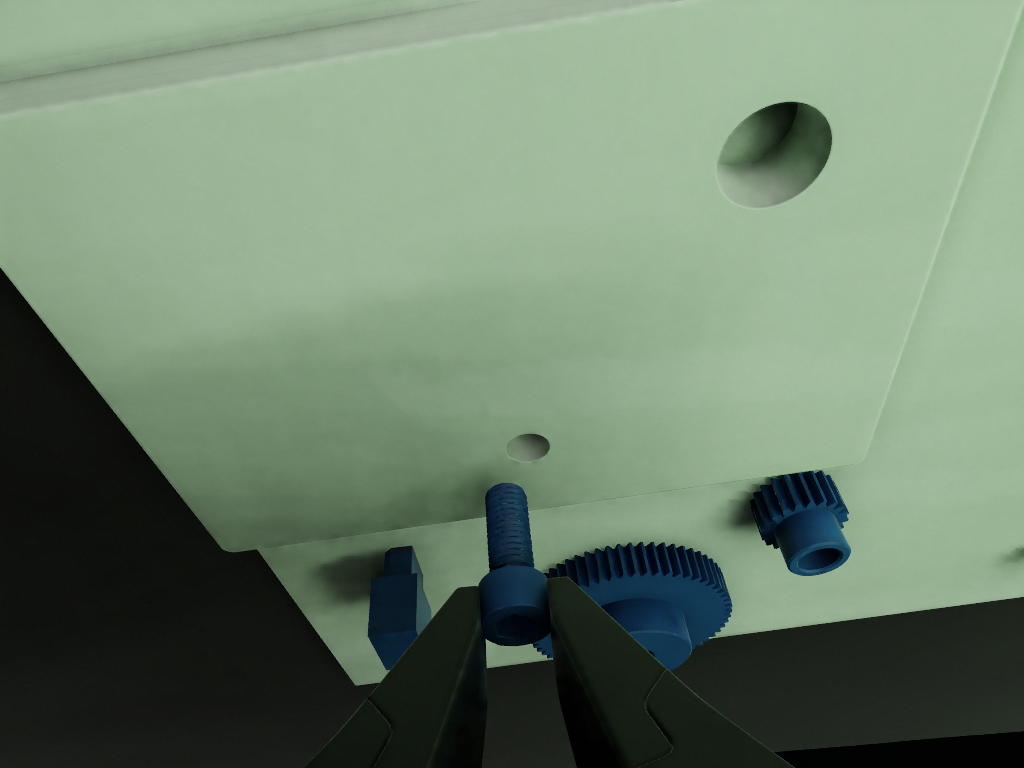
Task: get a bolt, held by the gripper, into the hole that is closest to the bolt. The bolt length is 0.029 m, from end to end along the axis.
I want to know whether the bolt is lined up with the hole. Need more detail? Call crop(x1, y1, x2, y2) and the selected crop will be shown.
crop(360, 360, 660, 660)
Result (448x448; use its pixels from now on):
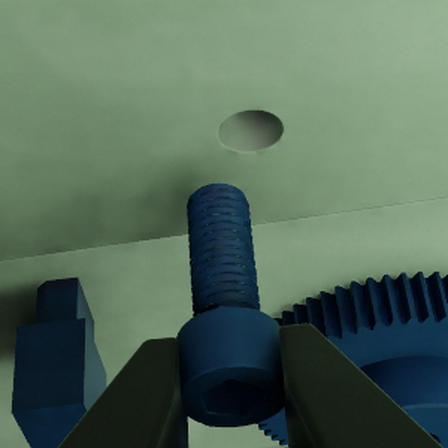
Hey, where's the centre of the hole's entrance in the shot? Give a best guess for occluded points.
(250, 132)
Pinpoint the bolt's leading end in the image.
(217, 203)
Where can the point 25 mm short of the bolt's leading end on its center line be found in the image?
(232, 371)
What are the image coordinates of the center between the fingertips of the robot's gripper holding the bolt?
(239, 353)
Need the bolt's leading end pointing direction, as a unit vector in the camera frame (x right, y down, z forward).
[-0.08, -0.64, 0.76]
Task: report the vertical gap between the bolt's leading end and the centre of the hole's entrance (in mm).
11.9 mm
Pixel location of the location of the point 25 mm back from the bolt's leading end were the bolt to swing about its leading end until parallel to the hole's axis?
(232, 380)
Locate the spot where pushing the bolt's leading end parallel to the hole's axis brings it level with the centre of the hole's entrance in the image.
(211, 134)
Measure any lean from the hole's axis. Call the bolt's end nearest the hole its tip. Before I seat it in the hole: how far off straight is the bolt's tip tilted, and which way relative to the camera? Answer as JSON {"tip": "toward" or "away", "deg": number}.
{"tip": "away", "deg": 5}
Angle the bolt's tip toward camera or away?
toward
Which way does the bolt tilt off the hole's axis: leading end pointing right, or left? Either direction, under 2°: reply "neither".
neither
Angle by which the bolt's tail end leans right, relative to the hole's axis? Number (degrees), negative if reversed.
0
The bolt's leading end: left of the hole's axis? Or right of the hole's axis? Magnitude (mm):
left, 5.5 mm
